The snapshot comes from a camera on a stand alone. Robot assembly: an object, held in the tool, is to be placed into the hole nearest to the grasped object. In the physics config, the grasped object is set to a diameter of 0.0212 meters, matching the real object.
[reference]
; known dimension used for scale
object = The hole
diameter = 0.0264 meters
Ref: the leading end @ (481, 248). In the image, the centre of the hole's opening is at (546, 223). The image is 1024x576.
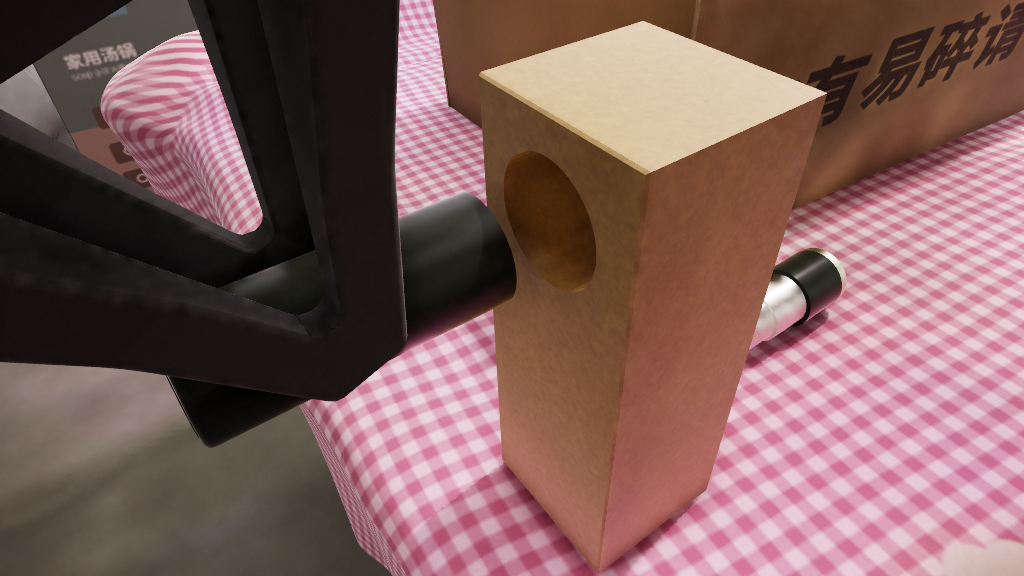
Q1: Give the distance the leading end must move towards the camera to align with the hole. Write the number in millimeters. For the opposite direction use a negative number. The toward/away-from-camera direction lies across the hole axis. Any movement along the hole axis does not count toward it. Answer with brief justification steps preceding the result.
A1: Leading end at (481, 248), hole at (546, 223)
Gap along the axis ≈ 10.2 mm
Pushed straight in, it lands at (527, 227)
Its miss has a component of 19.1 px away from the camera
Scale that way ≈ 2.71 px/mm
Offset = 19.1 / 2.71 = 7.0 mm
Answer: 7.0
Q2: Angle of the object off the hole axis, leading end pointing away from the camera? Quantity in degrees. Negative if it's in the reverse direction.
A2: 0
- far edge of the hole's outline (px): (515, 237)
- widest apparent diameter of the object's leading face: 119 px
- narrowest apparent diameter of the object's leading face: 49 px
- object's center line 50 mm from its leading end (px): (197, 374)
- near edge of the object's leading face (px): (506, 237)
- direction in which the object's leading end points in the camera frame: [0.81, -0.39, 0.43]
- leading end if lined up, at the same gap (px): (498, 245)
